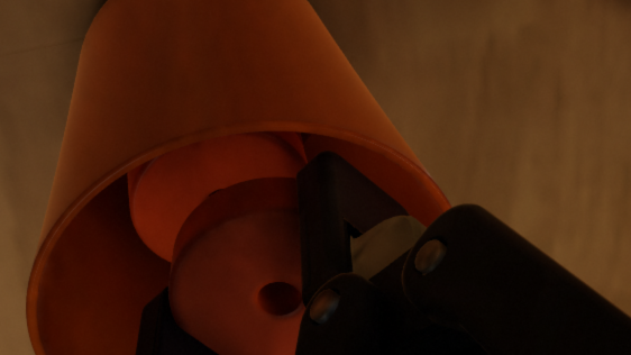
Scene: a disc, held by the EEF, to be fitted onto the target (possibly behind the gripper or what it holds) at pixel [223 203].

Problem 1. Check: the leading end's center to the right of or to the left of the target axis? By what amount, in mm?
right, 8 mm
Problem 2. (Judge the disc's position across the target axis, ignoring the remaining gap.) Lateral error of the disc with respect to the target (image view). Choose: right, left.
Right
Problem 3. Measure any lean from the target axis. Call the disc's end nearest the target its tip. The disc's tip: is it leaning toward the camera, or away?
away
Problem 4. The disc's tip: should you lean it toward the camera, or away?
toward
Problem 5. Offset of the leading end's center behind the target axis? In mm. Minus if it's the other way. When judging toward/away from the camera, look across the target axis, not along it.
-9
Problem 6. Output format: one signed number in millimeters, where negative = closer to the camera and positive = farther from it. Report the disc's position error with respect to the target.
-9
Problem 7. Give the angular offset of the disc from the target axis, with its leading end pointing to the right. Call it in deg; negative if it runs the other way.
9
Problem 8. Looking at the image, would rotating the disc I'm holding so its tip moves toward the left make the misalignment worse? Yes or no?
No
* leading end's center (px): [279, 261]
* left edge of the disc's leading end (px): [174, 274]
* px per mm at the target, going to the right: 5.1
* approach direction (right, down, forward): [-0.17, -0.57, 0.80]
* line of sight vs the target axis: 39°
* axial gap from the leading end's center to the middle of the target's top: 30 mm
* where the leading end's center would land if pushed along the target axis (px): [255, 161]
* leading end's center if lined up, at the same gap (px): [242, 306]
